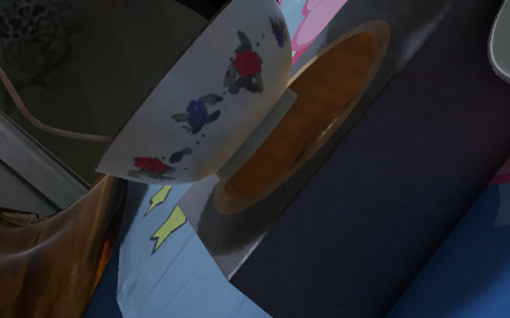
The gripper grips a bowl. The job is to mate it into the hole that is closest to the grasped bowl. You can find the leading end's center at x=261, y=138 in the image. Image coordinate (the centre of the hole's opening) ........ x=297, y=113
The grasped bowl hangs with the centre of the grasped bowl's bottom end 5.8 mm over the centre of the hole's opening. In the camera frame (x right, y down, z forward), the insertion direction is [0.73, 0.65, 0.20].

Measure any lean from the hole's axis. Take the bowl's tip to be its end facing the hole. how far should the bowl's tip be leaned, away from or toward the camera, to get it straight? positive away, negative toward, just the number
+11.0°
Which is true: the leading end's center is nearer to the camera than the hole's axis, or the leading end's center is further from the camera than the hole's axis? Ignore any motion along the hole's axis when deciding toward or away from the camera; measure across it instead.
Nearer
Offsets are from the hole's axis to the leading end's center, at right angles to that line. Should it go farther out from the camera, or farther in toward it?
Farther out from the camera, 6 mm.
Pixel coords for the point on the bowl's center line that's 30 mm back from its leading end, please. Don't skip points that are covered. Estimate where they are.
x=195, y=83
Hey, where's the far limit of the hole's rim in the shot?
x=276, y=98
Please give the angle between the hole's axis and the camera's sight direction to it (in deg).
74.5 deg
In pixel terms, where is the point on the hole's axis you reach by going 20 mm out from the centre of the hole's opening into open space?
x=257, y=77
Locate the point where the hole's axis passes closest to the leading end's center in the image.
x=286, y=103
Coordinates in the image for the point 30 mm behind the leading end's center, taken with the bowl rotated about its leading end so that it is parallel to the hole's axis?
x=197, y=83
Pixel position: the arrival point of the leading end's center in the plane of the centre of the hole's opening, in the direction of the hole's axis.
x=273, y=148
